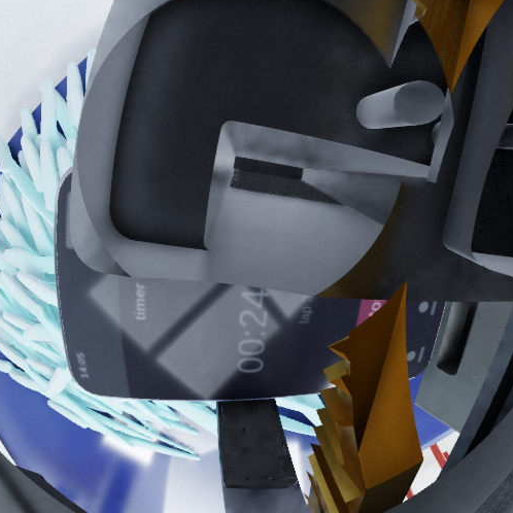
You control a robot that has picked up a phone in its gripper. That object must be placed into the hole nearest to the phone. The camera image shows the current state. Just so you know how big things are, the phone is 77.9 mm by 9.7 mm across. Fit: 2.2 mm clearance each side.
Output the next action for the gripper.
Tilt the phone's tail end 4.7 degrees toward the bottom of the picture and 9.9 degrees toward the viewer, pivoting on its leading end. Move the phone 3.3 mm toward the viewer. Then push it straight in.
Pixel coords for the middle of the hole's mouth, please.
[465, 300]
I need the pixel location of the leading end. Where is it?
[441, 301]
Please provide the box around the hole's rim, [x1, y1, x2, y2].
[434, 215, 498, 377]
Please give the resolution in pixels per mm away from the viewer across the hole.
1.7
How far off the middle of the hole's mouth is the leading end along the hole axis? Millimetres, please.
16.1 mm
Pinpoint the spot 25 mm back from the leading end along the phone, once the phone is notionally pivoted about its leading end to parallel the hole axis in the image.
[405, 307]
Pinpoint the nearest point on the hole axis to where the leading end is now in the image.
[447, 303]
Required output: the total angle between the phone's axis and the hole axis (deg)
11.0 degrees
